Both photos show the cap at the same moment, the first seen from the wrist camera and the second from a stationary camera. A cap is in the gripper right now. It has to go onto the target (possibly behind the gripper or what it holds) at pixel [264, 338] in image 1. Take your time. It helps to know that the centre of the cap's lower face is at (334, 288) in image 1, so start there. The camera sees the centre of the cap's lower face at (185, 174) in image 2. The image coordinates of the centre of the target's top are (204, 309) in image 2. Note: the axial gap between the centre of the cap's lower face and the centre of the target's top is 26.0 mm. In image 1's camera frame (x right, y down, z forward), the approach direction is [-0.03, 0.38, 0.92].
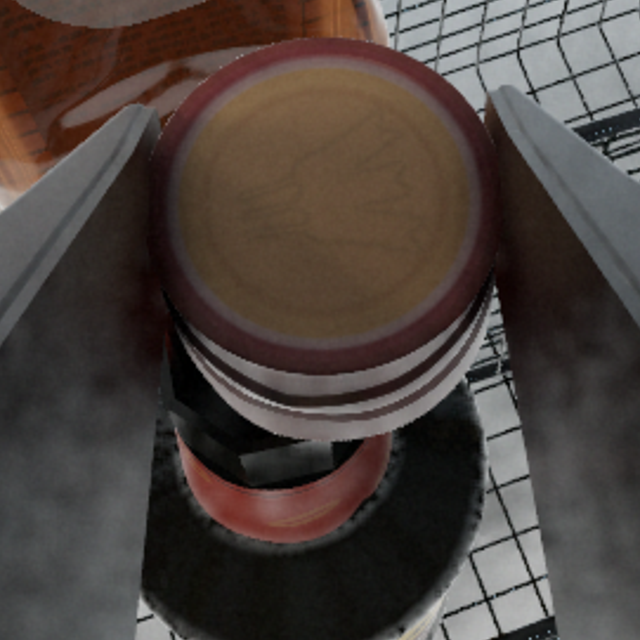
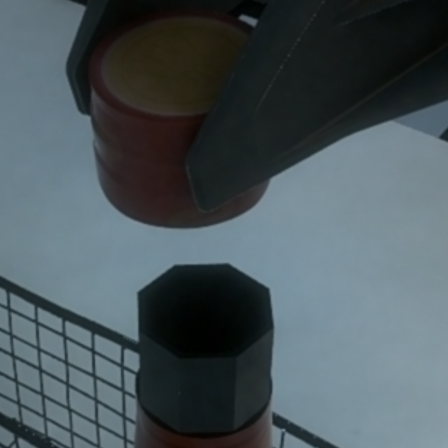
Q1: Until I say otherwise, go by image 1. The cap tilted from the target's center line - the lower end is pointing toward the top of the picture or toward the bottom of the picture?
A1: down

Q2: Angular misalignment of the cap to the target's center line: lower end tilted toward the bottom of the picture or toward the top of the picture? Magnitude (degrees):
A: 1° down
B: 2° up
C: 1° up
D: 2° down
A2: D

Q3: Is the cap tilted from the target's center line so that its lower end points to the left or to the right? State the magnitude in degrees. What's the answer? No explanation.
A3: right, 1°

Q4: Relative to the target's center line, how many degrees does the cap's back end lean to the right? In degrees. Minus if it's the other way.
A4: -1

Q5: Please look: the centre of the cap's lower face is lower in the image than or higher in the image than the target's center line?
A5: lower

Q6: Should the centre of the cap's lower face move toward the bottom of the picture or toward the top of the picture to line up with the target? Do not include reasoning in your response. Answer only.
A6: up
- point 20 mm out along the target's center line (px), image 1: (252, 288)
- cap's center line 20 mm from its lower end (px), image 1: (325, 215)
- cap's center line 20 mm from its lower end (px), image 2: (182, 85)
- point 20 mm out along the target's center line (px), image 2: (205, 229)
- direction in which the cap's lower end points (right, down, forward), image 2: [0.08, 0.68, 0.73]
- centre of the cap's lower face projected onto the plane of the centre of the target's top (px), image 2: (185, 280)
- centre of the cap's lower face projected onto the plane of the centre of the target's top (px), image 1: (339, 352)

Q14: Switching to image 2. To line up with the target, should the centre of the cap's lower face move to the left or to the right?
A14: right

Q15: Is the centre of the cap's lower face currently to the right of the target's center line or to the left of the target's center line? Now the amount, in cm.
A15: left, 0.37 cm

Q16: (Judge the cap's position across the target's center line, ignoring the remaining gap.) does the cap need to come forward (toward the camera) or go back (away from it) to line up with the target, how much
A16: forward, 8.0 mm

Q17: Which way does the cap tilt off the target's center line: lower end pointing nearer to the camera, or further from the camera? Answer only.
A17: further
